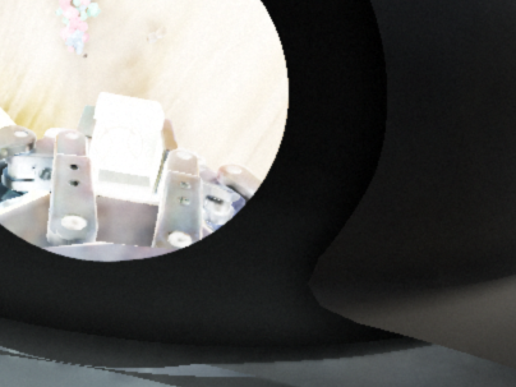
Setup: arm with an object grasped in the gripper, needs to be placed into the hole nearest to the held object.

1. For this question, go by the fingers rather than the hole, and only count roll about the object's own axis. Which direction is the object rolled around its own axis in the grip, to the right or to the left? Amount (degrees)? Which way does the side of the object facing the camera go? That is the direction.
Left, 1°
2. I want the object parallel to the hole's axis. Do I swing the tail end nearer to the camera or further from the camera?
Further
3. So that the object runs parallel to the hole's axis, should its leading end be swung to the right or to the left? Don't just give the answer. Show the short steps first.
Leading end at [119, 161]
20 mm back along its center line: [126, 122]
If it were straight, that would be at [123, 121]
The difference has a component of 3.4 px to the right
At about 2.11 px/mm, that's 3.4 / 2.11 = 1.6 mm
Its tail end leans asin(1.6 / 20) = 5° that way, so its leading end points to the left
Answer: Right
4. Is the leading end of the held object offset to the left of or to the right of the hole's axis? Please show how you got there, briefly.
Leading end at [119, 161], hole at [127, 173]
Gap along the axis ≈ 7.8 mm
Pushed straight in, it lands at [117, 176]
Its miss has a component of 9.3 px to the left
Scale that way ≈ 2.02 px/mm
Offset = 9.3 / 2.02 = 4.6 mm
Answer: Left
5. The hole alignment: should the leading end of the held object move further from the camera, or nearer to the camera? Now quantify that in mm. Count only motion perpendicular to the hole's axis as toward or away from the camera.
Further, 6.7 mm
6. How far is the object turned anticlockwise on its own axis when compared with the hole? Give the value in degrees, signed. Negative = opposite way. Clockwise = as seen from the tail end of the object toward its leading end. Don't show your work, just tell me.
5
